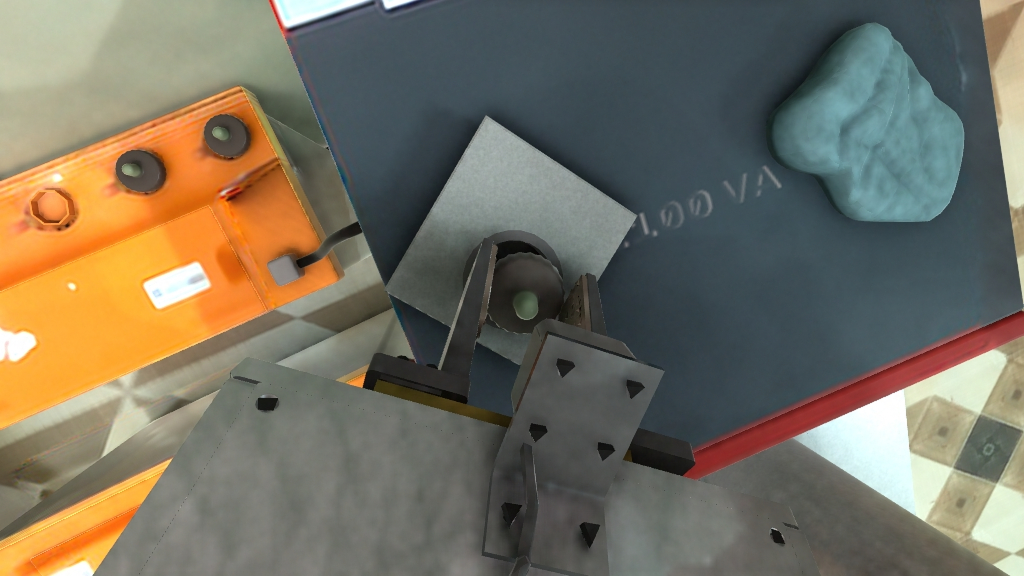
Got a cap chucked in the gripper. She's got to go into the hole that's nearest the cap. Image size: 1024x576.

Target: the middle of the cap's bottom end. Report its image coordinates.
(522, 290)
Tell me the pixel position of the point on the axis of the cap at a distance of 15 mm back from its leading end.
(525, 302)
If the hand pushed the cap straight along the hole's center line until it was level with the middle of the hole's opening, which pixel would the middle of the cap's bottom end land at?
(521, 288)
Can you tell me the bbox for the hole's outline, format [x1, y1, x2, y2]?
[472, 240, 553, 320]
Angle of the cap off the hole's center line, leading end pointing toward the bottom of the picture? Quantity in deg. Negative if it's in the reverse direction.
-11
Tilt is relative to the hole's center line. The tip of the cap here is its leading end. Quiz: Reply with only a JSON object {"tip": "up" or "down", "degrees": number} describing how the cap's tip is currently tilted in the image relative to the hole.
{"tip": "up", "degrees": 11}
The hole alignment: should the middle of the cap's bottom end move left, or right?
Left
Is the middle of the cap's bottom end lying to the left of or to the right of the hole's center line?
Right
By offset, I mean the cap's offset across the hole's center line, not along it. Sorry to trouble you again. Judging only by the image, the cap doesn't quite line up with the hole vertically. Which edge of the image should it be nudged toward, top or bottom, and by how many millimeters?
Top, 4 mm
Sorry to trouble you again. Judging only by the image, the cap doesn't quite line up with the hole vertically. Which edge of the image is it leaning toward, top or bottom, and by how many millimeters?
Bottom, 4 mm
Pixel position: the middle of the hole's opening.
(513, 281)
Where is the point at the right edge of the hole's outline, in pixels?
(553, 280)
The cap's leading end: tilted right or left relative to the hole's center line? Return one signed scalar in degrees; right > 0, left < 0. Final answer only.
5
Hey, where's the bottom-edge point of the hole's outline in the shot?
(513, 321)
